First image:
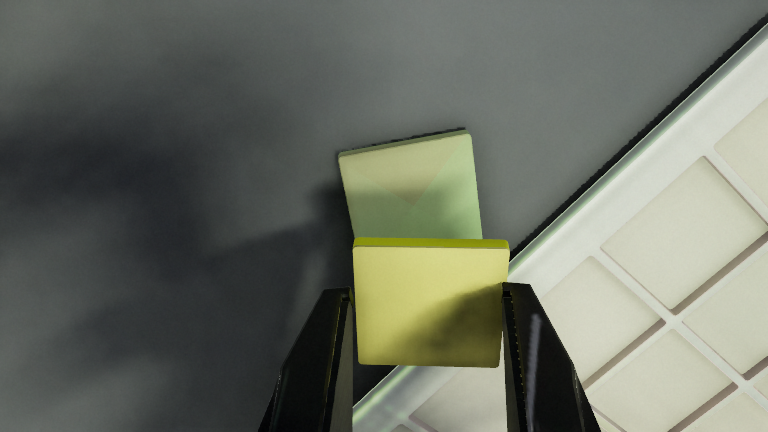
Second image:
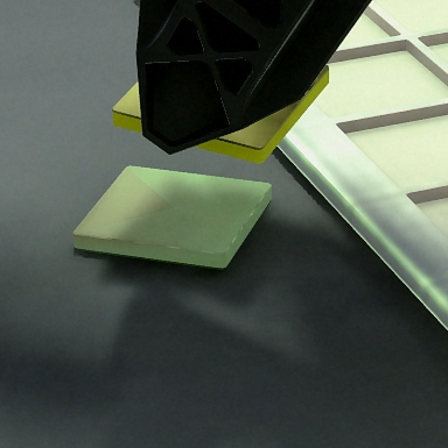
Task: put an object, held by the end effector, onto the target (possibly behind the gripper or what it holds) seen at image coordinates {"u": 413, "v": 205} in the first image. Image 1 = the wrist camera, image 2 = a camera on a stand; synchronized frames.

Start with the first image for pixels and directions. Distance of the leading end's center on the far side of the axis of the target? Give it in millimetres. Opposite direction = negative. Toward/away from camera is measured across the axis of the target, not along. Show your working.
The first image: leading end at (429, 299), target at (413, 205)
The second image: leading end at (222, 103), target at (173, 207)
Let g be the gap along the axis, d the offset away from the first image's camera, and s the offset to the right in the first image
s ≈ -1.6 mm
In the first image it looks 17.3 mm out along the axis: 0.43 g + 0.9 d + 0.01 s = 17.3
In the second image it looks 16.7 mm out along the axis: 0.89 g - 0.12 d + 0.44 s = 16.7
Solving: g = 20.8 mm, d = 9.3 mm
So: 9.3
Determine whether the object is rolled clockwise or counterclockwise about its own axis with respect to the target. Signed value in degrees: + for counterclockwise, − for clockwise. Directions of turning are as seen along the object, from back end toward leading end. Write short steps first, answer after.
Across its leading end, its midline runs from (356, 298) to (502, 301)
Matched to the target, that would run from (358, 306) to (502, 292)
So it's rolled about 8° clockwise
So: -8
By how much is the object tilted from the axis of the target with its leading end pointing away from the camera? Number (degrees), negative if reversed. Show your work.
Leading end at (429, 299)
10 mm back along its center line: (429, 335)
If it were straight, that would be at (437, 332)
The difference has a component of 1.9 px away from the camera
At about 4.81 px/mm, that's 1.9 / 4.81 = 0.4 mm
Its back end leans asin(0.4 / 10) = 2° that way, so its leading end points towards the camera
So: -2
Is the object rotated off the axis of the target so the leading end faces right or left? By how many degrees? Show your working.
Leading end at (429, 299)
10 mm back along its center line: (429, 335)
If it were straight, that would be at (437, 332)
The difference has a component of 8.6 px left
At about 5.9 px/mm, that's 8.6 / 5.9 = 1.5 mm
Its back end leans asin(1.5 / 10) = 9° that way, so its leading end points right
So: 9° right
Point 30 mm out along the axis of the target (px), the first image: (434, 282)
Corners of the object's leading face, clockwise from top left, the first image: (353, 236), (508, 239), (497, 357), (359, 353)
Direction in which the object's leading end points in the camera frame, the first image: [0.06, -0.50, 0.87]
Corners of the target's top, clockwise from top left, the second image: (126, 164), (273, 182), (225, 254), (70, 233)
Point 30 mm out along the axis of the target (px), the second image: (167, 43)
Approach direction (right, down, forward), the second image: [0.03, 0.88, 0.48]
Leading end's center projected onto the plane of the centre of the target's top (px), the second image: (225, 216)
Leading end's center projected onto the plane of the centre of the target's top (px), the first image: (416, 245)
